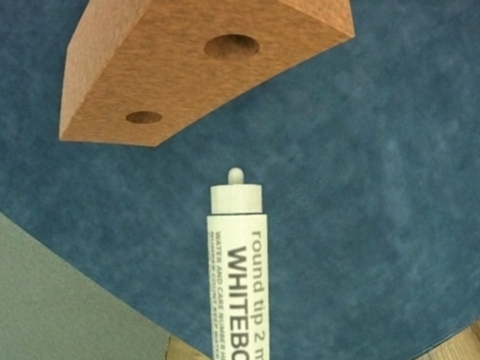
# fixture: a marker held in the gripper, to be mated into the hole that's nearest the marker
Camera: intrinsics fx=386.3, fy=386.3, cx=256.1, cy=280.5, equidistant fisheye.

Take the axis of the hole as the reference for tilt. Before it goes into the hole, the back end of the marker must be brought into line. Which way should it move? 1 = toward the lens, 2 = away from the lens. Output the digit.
1

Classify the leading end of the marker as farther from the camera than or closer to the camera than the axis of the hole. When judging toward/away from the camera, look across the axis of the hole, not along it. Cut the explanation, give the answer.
Closer

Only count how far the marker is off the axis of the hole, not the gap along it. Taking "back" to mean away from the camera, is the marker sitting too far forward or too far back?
too far forward

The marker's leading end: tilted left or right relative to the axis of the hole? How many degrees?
0°

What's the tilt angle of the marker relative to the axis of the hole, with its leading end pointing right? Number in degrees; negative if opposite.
0

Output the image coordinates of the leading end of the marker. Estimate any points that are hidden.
(235, 167)

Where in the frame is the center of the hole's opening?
(231, 48)

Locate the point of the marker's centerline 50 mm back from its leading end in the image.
(241, 346)

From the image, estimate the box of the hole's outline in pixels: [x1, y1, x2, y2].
[203, 34, 259, 60]

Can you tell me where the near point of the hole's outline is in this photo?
(231, 34)

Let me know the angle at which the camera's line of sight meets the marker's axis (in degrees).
83°

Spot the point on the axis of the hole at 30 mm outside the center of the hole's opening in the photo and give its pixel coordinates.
(234, 137)

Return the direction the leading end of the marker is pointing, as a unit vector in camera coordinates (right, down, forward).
[-0.02, -0.98, -0.18]

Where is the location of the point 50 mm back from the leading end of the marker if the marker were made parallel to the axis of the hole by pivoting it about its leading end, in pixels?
(242, 351)

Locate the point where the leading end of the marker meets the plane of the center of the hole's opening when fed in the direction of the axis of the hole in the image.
(232, 38)
